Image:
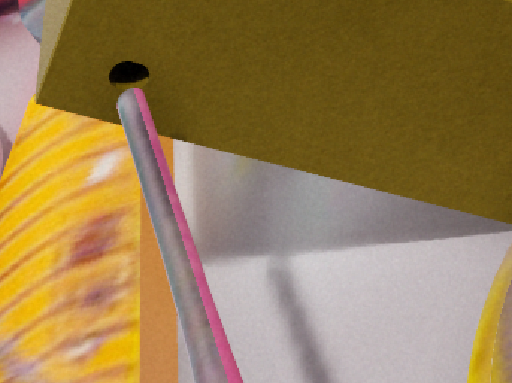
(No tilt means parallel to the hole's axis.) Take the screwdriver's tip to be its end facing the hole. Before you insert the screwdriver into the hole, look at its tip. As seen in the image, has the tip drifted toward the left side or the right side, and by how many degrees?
The left side, 13 degrees

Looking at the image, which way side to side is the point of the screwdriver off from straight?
Left

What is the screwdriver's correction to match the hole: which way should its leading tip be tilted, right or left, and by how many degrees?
Right, 13 degrees

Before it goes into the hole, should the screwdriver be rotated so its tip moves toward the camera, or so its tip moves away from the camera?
It should be rotated so its tip moves toward the camera.

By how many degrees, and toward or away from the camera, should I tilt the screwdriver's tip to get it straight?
4 degrees, toward the camera.

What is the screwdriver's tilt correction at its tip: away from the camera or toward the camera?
The tip needs 4° toward the camera.
